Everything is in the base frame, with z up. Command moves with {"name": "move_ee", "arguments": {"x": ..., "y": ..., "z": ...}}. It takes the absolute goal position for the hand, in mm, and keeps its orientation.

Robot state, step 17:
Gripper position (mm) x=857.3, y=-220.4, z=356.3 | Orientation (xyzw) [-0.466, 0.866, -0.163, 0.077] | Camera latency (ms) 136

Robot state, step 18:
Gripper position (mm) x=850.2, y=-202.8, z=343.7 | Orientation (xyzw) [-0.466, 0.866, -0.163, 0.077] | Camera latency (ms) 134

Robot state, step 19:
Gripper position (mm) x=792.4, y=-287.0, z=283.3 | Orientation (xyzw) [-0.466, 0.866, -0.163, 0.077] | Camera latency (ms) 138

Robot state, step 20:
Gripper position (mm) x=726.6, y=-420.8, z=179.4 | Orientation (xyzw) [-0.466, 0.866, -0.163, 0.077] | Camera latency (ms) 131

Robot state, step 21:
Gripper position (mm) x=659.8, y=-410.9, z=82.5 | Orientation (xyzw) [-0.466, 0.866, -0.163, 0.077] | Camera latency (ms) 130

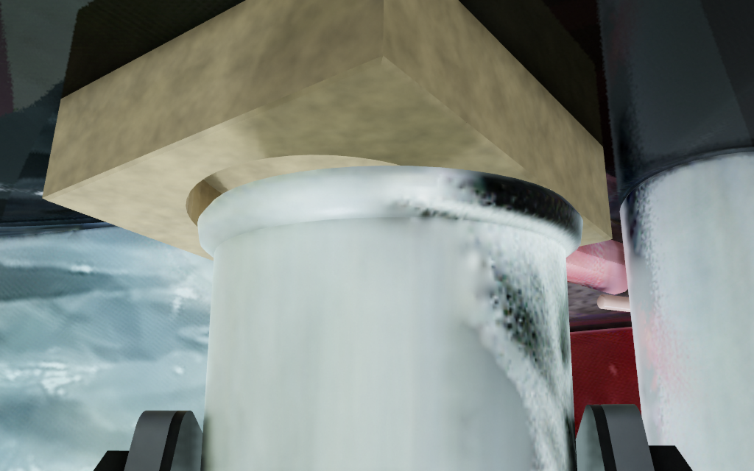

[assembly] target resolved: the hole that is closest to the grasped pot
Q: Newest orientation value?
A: [-0.466, 0.866, -0.163, 0.077]

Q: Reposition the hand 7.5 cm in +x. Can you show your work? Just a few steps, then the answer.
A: Now at x=659.8, y=-410.9, z=82.5
Move by x=75.0, y=0.0, z=0.0
x: 659.8 + 75.0 = 734.8
y: -410.9 + 0.0 = -410.9
z: 82.5 + 0.0 = 82.5
=> {"name": "move_ee", "arguments": {"x": 734.8, "y": -410.9, "z": 82.5}}

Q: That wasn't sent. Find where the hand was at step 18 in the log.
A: x=850.2, y=-202.8, z=343.7

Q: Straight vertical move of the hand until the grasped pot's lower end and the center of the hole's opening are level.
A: {"name": "move_ee", "arguments": {"x": 659.8, "y": -410.9, "z": 63.9}}
